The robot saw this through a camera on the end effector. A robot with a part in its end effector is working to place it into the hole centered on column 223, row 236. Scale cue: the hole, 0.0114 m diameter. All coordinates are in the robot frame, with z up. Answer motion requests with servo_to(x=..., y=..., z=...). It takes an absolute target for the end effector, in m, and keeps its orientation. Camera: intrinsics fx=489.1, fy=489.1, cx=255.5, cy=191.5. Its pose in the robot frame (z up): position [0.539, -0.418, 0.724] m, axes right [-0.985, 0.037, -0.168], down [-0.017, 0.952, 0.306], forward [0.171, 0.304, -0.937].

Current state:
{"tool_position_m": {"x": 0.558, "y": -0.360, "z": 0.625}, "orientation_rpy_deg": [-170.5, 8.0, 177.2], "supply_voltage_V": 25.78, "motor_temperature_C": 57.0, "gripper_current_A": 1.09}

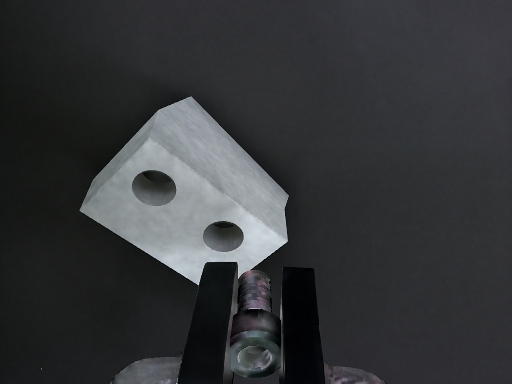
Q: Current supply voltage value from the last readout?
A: 25.78 V
